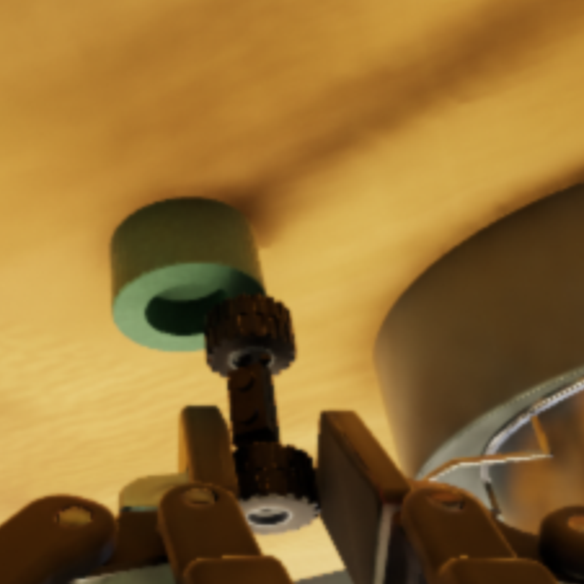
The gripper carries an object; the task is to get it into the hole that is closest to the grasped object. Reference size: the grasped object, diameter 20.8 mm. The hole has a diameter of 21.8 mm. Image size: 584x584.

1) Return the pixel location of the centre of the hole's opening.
[189, 310]

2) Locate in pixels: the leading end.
[247, 318]

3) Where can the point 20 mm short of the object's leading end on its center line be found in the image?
[254, 392]

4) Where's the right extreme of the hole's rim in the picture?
[234, 304]

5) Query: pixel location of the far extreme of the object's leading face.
[249, 343]

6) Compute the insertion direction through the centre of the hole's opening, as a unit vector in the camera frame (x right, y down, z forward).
[-0.06, -0.78, 0.62]

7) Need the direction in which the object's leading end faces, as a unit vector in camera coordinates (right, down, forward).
[-0.01, -0.77, 0.64]

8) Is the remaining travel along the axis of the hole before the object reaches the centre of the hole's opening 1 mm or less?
No

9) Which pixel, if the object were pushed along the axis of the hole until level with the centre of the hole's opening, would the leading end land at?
[244, 303]

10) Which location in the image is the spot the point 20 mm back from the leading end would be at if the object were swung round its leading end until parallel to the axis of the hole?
[259, 393]

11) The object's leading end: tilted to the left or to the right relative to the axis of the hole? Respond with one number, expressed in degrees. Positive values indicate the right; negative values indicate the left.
2.7

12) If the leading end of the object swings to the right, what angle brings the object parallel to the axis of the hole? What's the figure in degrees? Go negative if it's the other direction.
-2.7

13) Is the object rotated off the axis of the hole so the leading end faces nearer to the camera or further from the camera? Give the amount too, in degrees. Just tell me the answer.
1.8 degrees further
